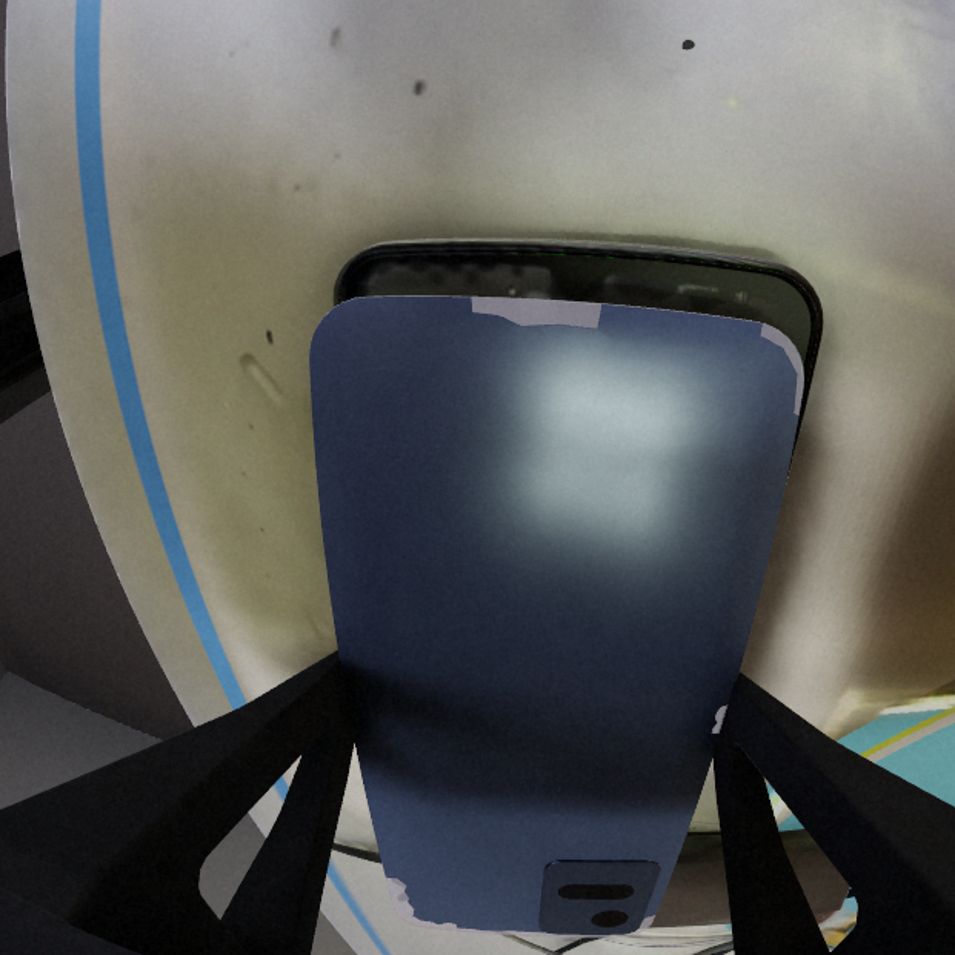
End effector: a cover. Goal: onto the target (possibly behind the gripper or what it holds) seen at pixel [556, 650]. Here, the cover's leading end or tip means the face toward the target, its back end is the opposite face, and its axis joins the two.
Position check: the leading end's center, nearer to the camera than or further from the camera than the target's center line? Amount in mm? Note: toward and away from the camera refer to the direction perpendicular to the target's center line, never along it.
further, 0.5 mm
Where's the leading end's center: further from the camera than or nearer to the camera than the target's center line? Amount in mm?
further, 0.5 mm
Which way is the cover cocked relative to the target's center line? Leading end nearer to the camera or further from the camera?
further
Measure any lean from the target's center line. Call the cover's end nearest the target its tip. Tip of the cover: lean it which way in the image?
Right
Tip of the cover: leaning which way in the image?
Left
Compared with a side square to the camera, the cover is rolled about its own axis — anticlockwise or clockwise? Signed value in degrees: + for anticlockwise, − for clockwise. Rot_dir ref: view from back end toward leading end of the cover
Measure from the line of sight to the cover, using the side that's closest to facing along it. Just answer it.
-1.0
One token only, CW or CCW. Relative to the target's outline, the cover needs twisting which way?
CCW
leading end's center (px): (534, 738)
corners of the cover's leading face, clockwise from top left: (310, 298), (810, 329), (649, 927), (397, 915)
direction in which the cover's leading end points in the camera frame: [0.00, -0.44, 0.90]
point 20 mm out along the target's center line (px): (541, 722)
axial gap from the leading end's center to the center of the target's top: 23.6 mm
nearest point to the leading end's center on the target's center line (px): (538, 737)
